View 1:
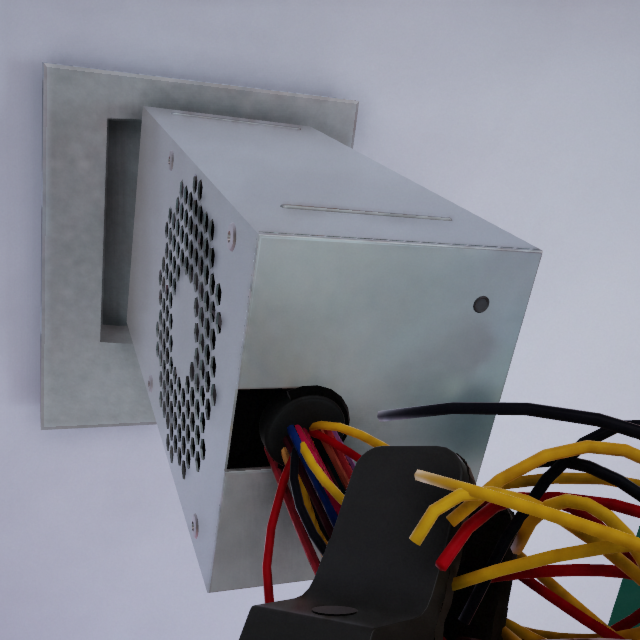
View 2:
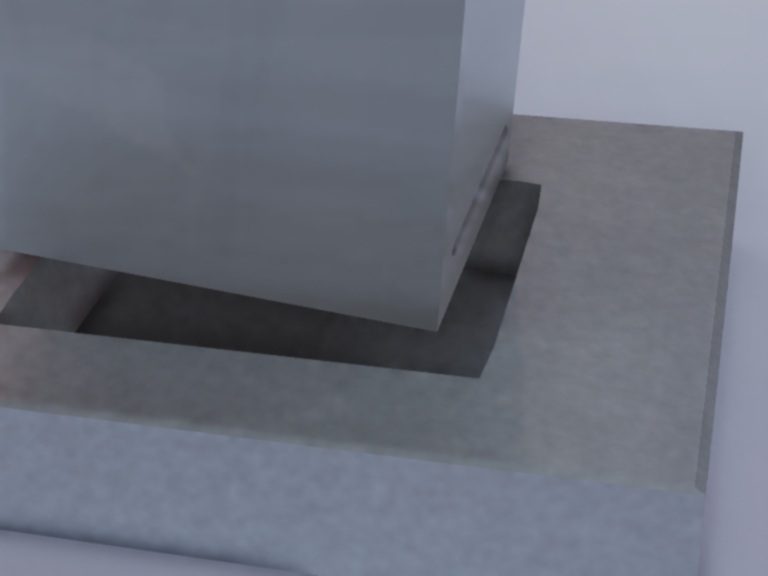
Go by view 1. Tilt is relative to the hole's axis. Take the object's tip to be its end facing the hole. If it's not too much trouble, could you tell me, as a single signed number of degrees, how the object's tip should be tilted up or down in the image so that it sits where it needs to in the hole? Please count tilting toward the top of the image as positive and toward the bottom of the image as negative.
-5°
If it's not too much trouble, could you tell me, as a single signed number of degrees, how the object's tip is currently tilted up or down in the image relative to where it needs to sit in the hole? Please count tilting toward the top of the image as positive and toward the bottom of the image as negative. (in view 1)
+5°
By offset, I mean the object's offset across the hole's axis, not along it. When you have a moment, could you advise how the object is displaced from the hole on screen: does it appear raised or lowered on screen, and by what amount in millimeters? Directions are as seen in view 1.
Raised, 6 mm
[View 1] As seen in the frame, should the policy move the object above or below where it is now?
Below
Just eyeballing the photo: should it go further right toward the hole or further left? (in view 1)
It should go further left.
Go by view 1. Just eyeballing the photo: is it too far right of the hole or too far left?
It's too far right.
